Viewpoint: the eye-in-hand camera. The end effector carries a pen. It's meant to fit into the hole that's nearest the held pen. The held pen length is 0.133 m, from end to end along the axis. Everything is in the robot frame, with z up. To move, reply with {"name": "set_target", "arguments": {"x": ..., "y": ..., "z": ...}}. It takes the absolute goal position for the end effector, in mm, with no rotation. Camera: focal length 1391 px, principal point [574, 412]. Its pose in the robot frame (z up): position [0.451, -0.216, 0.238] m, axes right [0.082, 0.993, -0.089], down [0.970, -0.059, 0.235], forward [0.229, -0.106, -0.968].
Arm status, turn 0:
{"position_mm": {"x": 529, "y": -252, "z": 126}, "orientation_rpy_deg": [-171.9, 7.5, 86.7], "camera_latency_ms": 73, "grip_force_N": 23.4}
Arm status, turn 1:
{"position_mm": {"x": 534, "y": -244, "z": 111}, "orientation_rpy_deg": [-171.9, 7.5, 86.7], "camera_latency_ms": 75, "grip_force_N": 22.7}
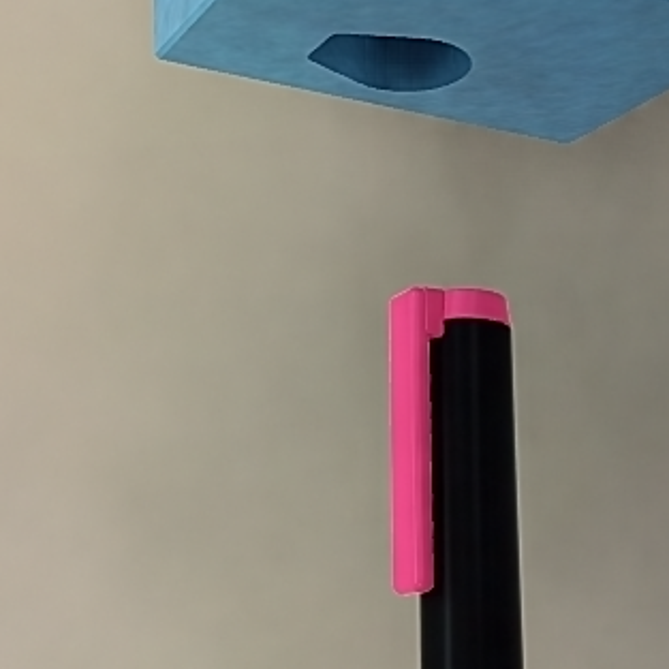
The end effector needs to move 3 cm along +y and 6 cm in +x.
{"name": "set_target", "arguments": {"x": 594, "y": -214, "z": 111}}
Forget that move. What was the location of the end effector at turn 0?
{"x": 529, "y": -252, "z": 126}
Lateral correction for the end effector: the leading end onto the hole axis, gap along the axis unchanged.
{"name": "set_target", "arguments": {"x": 533, "y": -250, "z": 113}}
